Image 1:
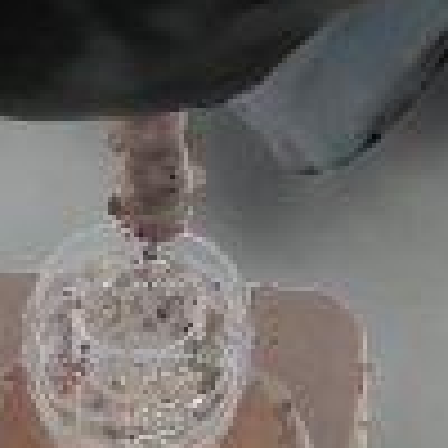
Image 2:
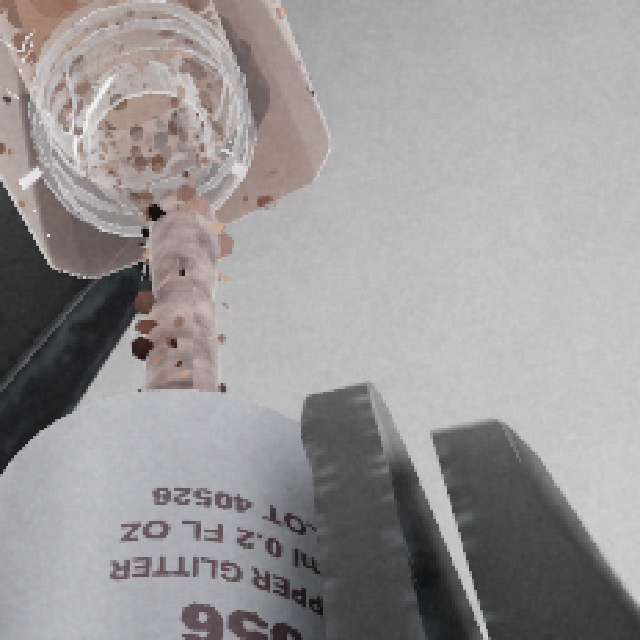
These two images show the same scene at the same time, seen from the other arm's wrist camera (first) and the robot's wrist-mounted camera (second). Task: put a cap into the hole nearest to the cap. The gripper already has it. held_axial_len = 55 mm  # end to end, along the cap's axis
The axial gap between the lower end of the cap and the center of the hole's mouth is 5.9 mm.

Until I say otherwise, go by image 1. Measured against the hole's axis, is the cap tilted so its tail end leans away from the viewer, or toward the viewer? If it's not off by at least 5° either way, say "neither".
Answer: Toward

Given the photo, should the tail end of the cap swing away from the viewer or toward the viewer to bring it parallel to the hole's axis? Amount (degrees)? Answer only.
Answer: Away, 10°
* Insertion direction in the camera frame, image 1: [-0.07, 0.57, 0.82]
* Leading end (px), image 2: (184, 209)
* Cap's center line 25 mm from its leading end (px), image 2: (176, 536)
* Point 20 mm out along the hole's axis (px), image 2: (224, 359)

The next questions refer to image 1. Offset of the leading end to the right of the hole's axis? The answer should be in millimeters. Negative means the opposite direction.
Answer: 0.6
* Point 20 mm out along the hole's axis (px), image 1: (146, 24)
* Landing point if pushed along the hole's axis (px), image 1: (149, 289)
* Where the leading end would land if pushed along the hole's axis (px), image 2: (165, 156)
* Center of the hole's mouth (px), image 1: (138, 297)
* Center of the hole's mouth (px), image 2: (151, 152)
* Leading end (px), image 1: (152, 216)
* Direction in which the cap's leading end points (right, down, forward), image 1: [-0.01, 0.42, 0.91]

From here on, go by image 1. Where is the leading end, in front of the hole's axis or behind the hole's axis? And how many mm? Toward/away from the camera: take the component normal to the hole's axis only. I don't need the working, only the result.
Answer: Behind, 0.5 mm

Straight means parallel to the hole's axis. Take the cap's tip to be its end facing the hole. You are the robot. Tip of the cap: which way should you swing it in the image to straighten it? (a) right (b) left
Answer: b
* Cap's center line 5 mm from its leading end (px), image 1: (147, 165)

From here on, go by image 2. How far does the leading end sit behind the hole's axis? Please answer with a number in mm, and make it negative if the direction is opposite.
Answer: 0.5
